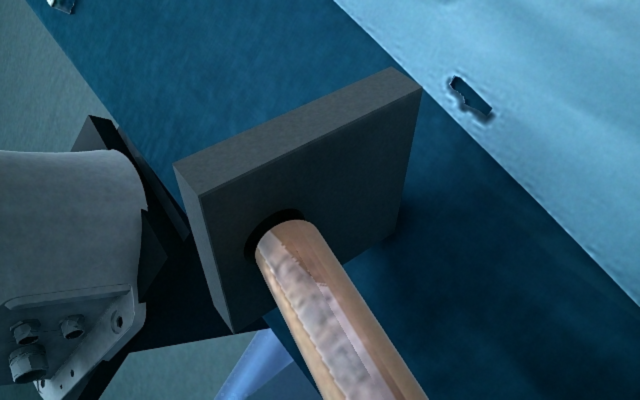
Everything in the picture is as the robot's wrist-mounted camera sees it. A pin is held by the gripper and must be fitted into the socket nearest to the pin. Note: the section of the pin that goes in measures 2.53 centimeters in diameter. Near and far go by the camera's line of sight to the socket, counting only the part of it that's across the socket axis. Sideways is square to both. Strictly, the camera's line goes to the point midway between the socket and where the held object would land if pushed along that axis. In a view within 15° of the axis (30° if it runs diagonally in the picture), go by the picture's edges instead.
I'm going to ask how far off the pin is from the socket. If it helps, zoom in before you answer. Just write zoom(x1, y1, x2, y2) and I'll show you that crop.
zoom(200, 150, 450, 400)
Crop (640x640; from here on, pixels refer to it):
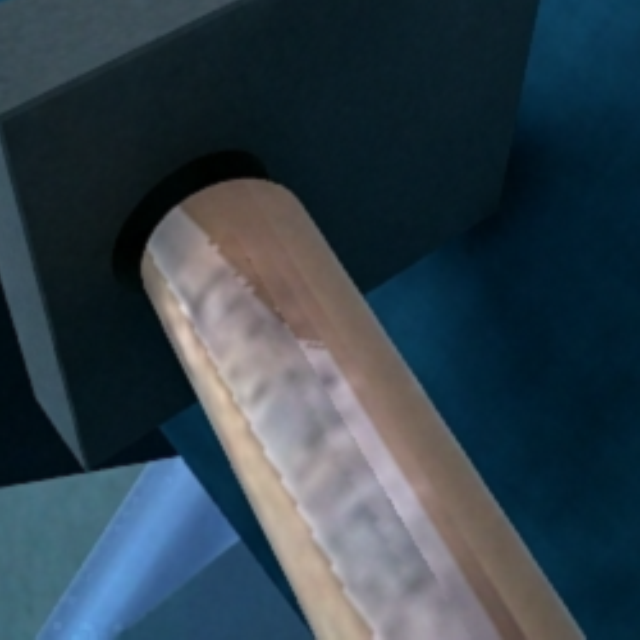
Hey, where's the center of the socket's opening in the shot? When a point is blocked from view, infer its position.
(192, 224)
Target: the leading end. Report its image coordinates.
(218, 237)
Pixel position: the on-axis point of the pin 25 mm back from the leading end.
(291, 364)
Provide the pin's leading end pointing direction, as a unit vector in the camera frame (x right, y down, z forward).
[-0.43, -0.61, 0.67]
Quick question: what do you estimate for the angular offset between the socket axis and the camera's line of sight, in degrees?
57
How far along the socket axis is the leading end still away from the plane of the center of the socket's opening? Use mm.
3 mm
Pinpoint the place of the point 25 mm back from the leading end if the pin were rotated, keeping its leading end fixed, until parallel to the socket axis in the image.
(323, 356)
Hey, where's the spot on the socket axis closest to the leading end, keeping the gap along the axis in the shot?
(206, 239)
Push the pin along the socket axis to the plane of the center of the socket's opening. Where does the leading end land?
(205, 222)
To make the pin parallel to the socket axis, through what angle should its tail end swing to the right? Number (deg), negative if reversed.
9
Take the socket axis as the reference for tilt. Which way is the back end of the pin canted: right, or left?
It's canted left.
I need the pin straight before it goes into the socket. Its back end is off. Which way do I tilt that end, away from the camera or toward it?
Away from the camera.
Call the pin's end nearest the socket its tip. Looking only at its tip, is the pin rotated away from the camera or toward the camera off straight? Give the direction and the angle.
Away from the camera, 9°
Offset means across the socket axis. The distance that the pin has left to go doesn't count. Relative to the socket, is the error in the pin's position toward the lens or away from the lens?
Away from the lens
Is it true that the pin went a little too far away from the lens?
Yes
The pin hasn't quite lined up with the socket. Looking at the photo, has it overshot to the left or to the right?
It has overshot to the right.
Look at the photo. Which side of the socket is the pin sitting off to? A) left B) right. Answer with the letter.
B
